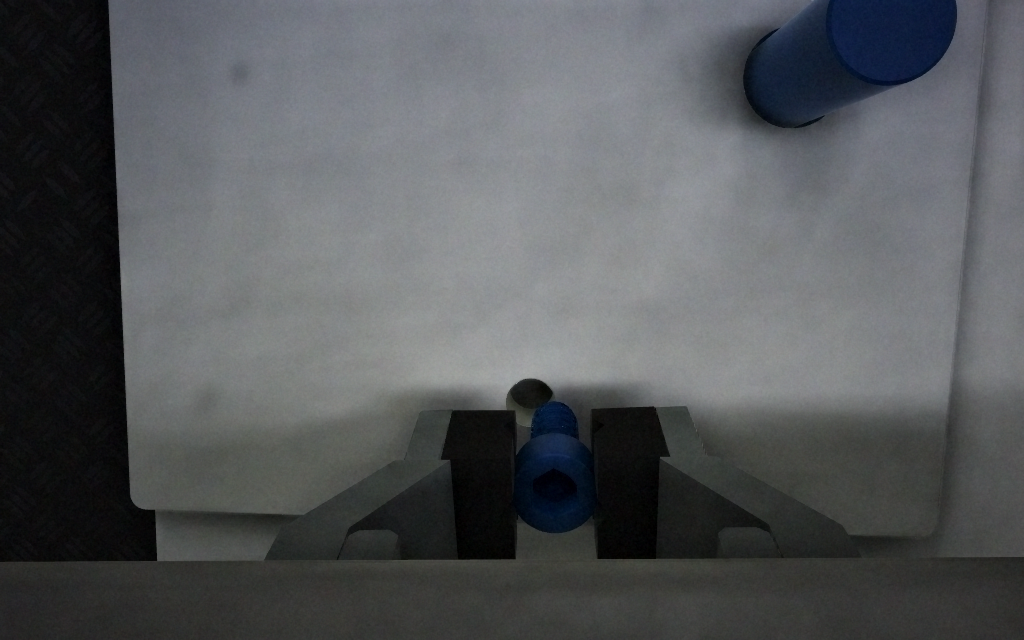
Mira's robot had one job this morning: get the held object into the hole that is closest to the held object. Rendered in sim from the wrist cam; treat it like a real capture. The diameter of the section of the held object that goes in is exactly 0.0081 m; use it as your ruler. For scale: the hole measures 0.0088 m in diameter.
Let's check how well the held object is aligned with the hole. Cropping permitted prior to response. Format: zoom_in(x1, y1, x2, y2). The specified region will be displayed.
zoom_in(470, 330, 660, 520)
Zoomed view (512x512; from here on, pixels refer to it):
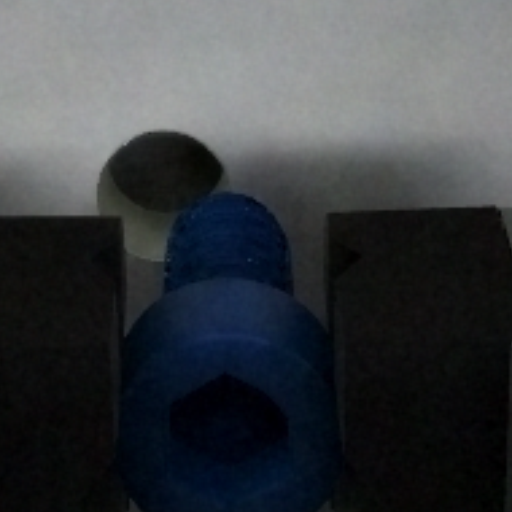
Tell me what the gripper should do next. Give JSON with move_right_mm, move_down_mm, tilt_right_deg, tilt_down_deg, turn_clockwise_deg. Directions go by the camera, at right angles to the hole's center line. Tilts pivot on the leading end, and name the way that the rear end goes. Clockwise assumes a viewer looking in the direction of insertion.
{"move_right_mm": -4.4, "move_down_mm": -2.8, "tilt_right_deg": 1, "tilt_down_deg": -6, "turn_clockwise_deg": 0}
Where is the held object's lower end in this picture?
(228, 250)
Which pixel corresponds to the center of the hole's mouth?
(163, 196)
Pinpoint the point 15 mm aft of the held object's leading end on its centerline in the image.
(228, 344)
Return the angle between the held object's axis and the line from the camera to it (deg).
21°
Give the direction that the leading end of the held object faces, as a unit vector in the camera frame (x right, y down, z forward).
[0.06, -0.23, 0.97]
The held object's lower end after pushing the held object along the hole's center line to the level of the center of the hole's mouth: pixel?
(227, 237)
